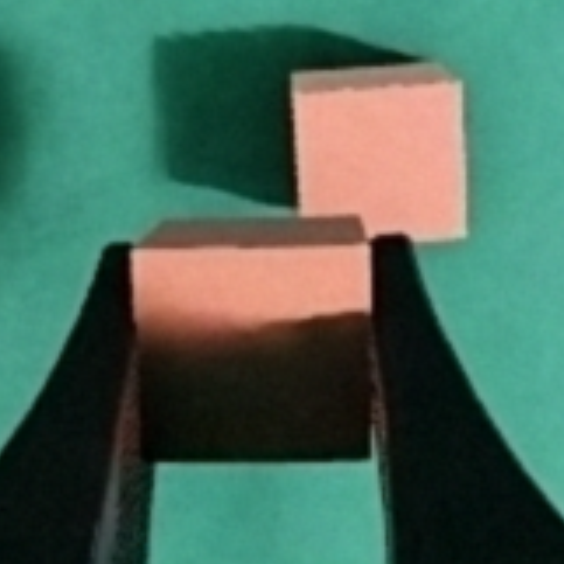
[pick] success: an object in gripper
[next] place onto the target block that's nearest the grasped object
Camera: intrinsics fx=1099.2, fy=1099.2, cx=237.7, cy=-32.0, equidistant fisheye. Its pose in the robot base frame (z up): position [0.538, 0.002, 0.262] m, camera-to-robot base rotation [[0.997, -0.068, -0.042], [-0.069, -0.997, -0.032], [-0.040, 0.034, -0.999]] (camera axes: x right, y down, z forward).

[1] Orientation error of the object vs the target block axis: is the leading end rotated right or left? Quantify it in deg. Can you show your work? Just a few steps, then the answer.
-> Leading end at (263, 310)
20 mm back along its center line: (256, 340)
If it were straight, that would be at (260, 358)
The difference has a component of 4.8 px left
At about 7.29 px/mm, that's 4.8 / 7.29 = 0.7 mm
Its tail end leans asin(0.7 / 20) = 2° that way, so its leading end points right
Answer: 2 degrees right
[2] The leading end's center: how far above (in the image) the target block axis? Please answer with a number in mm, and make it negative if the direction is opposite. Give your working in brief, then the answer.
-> Leading end at (263, 310), target block at (381, 167)
Gap along the axis ≈ 33.1 mm
Pushed straight on, it lands at (266, 249)
Its miss has a component of 82.4 px down in the image
Scale that way ≈ 5.27 px/mm
Offset = 82.4 / 5.27 = 15.6 mm
Answer: -15.6
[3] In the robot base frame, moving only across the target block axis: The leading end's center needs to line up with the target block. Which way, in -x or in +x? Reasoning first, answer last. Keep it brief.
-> Move right ≈ 20.7 mm, along [1.00, -0.07, 0.00]
Move down in the image ≈ -15.6 mm, along [-0.07, -1.00, 0.00]
x: 20.7 × 1.0 + -15.6 × -0.07 = 21.8 mm
Answer: +x
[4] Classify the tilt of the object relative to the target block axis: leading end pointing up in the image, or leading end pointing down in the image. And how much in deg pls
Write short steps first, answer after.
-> Leading end at (263, 310)
20 mm back along its center line: (256, 340)
If it were straight, that would be at (260, 358)
The difference has a component of 17.1 px up in the image
At about 6.64 px/mm, that's 17.1 / 6.64 = 2.6 mm
Its tail end leans asin(2.6 / 20) = 7° that way, so its leading end points down in the image
Answer: 7 degrees down
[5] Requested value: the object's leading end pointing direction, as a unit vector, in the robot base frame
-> [0.02, -0.13, -0.99]
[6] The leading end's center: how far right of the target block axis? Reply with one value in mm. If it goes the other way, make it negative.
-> -20.7
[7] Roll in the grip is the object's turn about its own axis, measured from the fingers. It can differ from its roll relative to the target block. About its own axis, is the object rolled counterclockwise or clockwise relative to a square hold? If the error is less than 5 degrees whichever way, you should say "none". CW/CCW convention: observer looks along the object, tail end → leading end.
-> none
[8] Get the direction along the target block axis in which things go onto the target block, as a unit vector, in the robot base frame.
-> [0.00, 0.00, -1.00]
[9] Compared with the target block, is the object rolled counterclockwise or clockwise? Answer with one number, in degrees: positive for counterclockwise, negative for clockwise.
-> -2
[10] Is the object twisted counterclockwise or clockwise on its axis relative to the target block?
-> clockwise
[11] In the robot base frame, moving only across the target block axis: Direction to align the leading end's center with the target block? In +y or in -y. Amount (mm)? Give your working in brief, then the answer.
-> Move right ≈ 20.7 mm, along [1.00, -0.07, 0.00]
Move down in the image ≈ -15.6 mm, along [-0.07, -1.00, 0.00]
y: 20.7 × -0.07 + -15.6 × -1.0 = 14.2 mm
Answer: 14.2 mm +y
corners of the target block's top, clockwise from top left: (291, 92), (461, 80), (467, 238), (301, 251)
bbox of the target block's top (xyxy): [291, 80, 467, 251]
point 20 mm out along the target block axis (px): (391, 193)
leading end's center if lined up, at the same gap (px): (400, 213)
